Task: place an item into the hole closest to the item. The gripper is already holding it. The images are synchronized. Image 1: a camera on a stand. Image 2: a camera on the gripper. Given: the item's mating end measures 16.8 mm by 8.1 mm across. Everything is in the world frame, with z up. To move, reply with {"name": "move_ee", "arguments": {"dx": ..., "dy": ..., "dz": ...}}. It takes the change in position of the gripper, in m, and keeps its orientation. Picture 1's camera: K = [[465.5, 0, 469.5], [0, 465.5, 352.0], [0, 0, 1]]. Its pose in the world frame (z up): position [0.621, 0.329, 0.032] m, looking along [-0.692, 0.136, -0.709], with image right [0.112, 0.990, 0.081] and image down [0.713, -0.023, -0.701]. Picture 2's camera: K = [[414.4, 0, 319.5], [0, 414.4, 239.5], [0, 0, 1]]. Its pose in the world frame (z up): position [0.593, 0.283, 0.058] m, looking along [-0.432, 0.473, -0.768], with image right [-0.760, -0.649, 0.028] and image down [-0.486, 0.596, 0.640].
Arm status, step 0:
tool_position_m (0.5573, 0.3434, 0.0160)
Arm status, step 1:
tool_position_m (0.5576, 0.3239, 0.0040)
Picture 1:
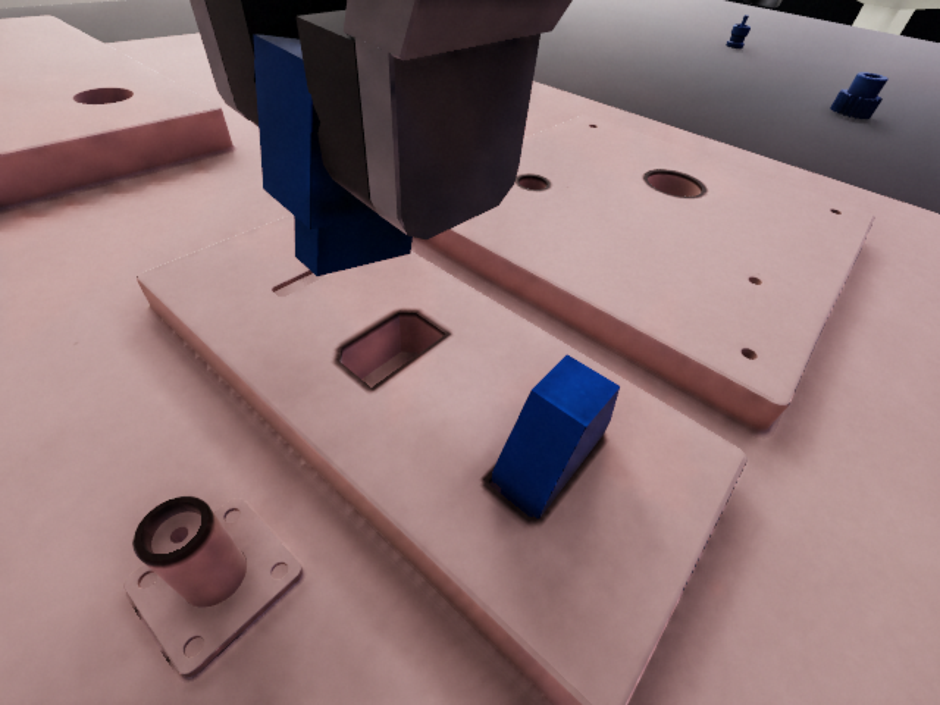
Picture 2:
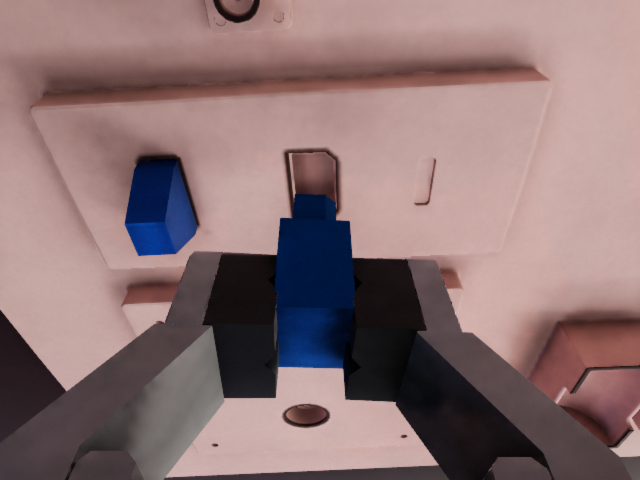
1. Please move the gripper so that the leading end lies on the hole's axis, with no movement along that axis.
{"name": "move_ee", "arguments": {"dx": -0.0046, "dy": 0.0048, "dz": 0.0000}}
